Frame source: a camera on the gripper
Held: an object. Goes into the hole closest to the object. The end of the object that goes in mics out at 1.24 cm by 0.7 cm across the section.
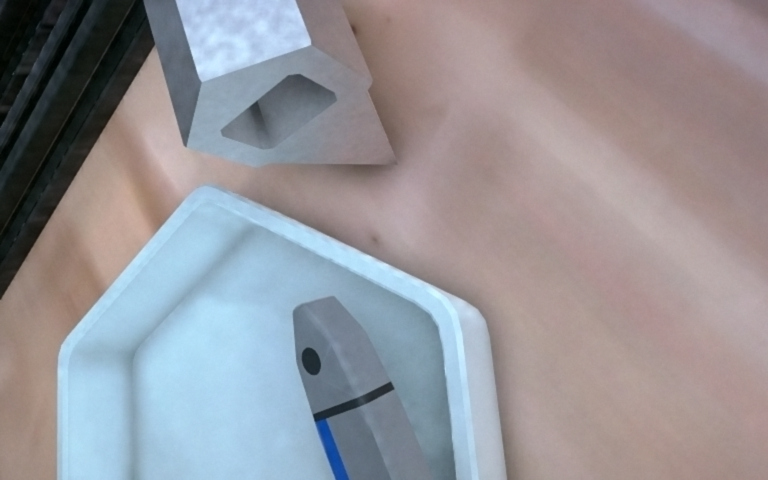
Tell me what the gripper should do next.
Swing the object's tail end 3° left and 6° to the near side, pivoting on its leading end. Twist it 14° clockwise, as seen from its tail end. Shift the object 0.44 cm right. Then slide it straight in.
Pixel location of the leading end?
(312, 300)
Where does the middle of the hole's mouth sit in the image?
(280, 115)
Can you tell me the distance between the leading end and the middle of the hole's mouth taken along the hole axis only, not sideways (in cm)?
3.26 cm
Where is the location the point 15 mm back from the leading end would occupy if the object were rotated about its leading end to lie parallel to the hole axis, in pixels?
(345, 401)
